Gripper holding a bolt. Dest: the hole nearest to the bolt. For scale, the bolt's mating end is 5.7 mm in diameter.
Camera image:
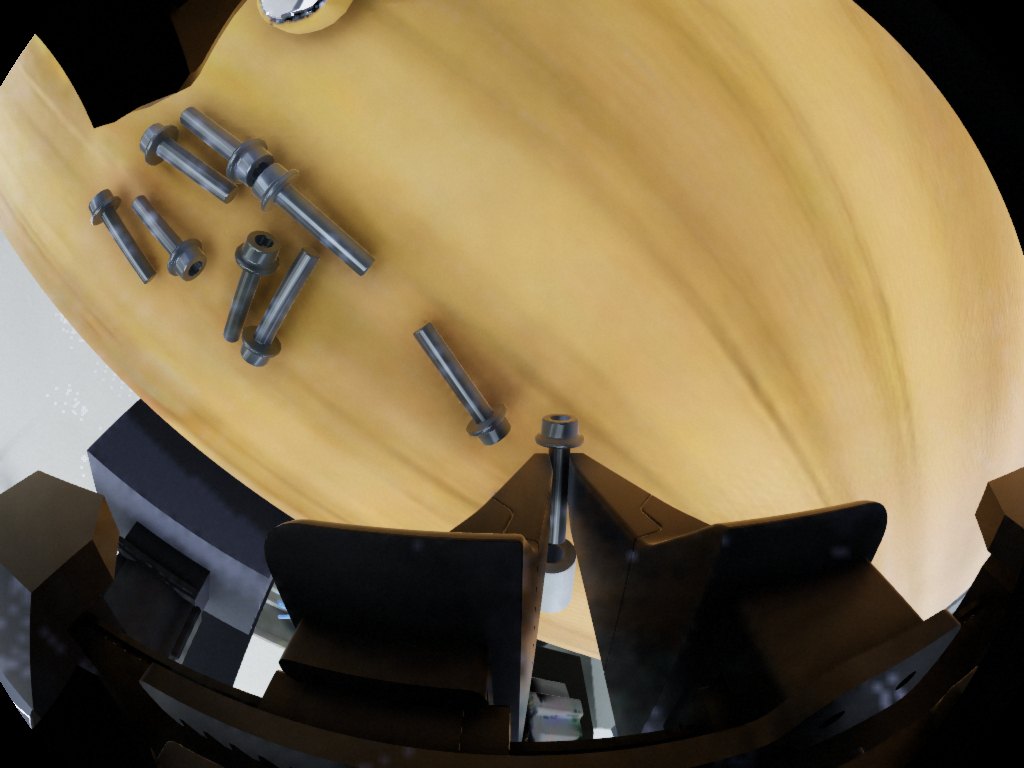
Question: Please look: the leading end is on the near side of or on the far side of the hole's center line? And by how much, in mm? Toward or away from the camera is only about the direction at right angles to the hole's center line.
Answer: 1 mm to the far side
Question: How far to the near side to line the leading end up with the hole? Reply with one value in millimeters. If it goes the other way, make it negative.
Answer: 1
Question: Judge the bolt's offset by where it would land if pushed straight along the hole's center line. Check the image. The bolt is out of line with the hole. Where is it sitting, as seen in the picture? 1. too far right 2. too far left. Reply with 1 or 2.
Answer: 1
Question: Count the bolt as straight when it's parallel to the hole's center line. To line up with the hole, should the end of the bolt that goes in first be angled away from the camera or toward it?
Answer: away
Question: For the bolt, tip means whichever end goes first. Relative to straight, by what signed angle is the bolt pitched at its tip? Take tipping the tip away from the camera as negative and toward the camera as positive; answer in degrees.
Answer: +20.9°
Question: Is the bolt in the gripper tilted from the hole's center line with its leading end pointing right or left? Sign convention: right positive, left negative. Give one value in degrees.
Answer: -0.7
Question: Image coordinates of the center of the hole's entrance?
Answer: [552, 553]
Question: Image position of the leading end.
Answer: [555, 540]
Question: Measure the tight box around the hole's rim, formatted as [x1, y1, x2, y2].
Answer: [540, 544, 564, 563]
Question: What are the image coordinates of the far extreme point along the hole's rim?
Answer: [552, 544]
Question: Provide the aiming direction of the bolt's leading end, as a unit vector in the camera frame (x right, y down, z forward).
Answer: [0.00, 0.99, 0.17]
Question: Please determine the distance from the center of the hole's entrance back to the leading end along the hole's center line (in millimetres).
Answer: 5
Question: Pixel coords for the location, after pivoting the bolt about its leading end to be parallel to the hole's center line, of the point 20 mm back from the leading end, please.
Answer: [557, 492]
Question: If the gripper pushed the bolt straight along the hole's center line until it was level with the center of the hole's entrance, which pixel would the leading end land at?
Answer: [554, 549]
